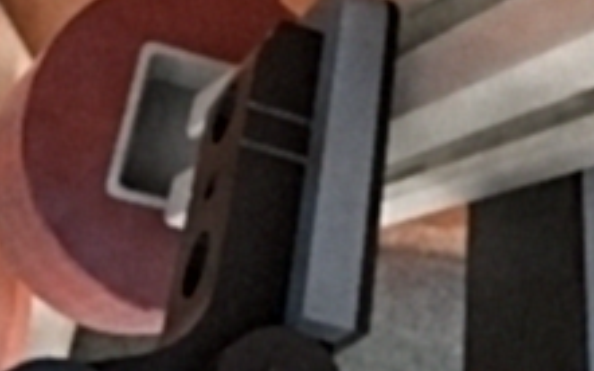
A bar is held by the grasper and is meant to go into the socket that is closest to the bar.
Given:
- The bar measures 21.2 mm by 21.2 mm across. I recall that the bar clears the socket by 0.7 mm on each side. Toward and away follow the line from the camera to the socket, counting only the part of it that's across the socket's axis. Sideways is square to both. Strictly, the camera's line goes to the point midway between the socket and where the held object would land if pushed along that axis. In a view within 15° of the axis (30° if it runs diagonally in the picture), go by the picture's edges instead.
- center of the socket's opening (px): (200, 134)
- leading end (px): (243, 172)
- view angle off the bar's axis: 21°
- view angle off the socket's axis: 22°
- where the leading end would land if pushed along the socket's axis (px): (234, 177)
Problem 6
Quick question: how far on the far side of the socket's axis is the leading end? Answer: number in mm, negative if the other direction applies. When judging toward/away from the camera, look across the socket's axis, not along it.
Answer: 1.6
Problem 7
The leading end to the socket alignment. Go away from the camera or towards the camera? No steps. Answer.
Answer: towards
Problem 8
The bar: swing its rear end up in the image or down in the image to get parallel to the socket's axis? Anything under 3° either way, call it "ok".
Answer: ok
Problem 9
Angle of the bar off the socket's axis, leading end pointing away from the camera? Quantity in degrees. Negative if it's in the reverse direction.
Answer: 1
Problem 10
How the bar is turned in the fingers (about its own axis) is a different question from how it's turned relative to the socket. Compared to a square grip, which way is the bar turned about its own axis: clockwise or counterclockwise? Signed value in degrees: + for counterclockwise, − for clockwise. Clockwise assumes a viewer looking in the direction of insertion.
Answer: 0
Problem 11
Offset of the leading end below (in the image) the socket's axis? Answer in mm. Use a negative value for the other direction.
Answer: 8.6
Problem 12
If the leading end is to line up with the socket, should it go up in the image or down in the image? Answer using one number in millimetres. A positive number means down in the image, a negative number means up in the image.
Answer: -8.6
